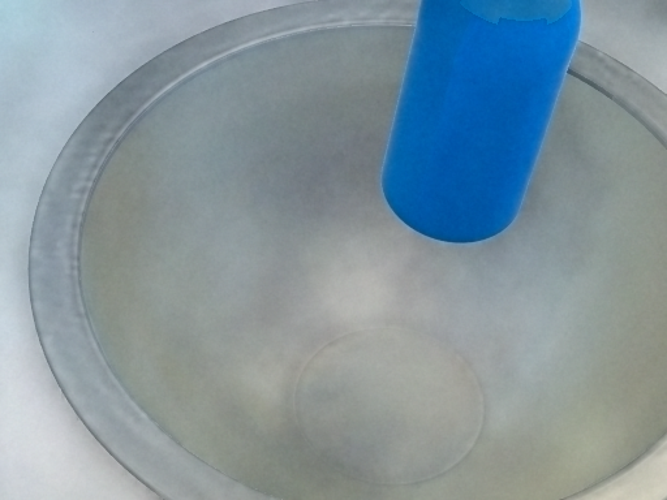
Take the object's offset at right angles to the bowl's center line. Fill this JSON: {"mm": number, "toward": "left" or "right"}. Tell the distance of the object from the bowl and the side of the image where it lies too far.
{"mm": 9, "toward": "right"}
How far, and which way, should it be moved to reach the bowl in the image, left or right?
9 mm left
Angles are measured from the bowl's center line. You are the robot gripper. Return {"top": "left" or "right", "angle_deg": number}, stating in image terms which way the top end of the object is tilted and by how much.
{"top": "right", "angle_deg": 5.2}
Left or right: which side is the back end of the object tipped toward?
Right
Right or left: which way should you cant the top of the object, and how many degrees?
Left, 5.2 degrees
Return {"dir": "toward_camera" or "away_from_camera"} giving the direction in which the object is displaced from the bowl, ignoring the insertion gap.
{"dir": "away_from_camera"}
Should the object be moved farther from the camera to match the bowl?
No
